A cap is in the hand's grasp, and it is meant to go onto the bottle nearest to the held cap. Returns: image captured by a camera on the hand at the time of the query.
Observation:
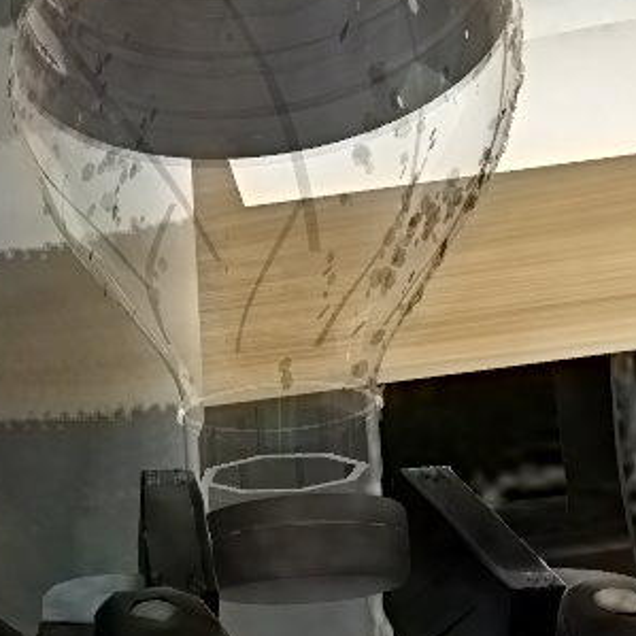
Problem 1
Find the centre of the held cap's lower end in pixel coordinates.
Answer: (299, 517)
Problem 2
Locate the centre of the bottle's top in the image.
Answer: (282, 474)
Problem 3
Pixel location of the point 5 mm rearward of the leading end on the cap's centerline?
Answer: (302, 555)
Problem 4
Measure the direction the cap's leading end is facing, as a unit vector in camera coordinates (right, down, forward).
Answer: [-0.03, -0.97, 0.24]
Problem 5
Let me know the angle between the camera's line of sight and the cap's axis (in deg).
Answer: 78°
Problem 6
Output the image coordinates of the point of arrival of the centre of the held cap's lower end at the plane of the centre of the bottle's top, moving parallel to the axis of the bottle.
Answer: (296, 484)
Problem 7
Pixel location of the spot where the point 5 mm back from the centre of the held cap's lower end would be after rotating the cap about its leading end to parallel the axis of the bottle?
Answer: (301, 555)
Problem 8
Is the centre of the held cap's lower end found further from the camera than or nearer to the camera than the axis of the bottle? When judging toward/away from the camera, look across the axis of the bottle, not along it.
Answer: further
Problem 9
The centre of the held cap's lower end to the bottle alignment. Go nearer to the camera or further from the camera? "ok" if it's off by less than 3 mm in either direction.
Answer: nearer
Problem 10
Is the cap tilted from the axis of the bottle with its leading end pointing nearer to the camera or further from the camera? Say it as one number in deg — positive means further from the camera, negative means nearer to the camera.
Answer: 1
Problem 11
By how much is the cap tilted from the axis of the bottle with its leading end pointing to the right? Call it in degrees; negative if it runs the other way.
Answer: -1
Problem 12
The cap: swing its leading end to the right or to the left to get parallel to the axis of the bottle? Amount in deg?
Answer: right, 1°
